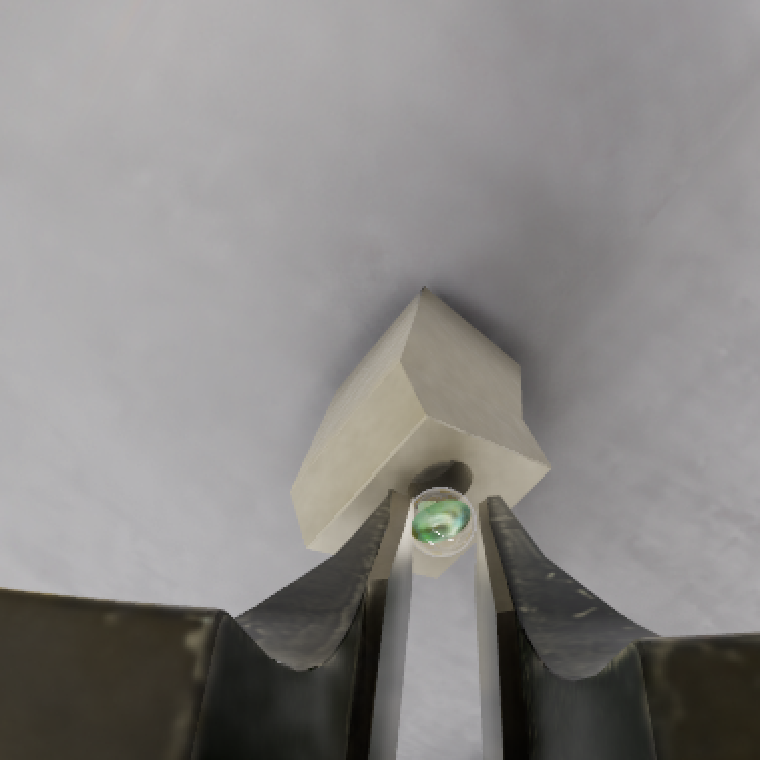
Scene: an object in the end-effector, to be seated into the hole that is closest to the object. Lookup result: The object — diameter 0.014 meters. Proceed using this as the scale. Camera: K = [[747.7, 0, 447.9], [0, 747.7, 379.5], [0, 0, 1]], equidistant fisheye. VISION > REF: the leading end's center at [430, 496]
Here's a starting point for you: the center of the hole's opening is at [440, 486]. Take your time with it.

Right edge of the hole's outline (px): [472, 471]
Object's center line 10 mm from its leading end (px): [446, 533]
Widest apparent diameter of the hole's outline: 71 px
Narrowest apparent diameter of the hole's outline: 43 px
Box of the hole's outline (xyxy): [406, 461, 473, 510]
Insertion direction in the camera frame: [-0.34, -0.63, 0.70]
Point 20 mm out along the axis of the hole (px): [475, 560]
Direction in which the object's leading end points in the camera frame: [-0.32, -0.62, 0.72]
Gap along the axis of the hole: 2.6 mm
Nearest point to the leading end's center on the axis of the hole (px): [444, 495]
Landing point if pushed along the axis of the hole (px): [426, 487]

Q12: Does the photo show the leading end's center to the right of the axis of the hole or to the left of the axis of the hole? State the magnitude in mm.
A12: 2.8 mm left

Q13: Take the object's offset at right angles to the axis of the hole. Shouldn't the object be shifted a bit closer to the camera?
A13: No

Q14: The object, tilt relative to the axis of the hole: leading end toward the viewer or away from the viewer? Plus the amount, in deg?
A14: 1° away

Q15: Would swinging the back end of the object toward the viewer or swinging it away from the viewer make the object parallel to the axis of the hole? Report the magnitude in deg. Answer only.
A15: 1° away
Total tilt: 2°
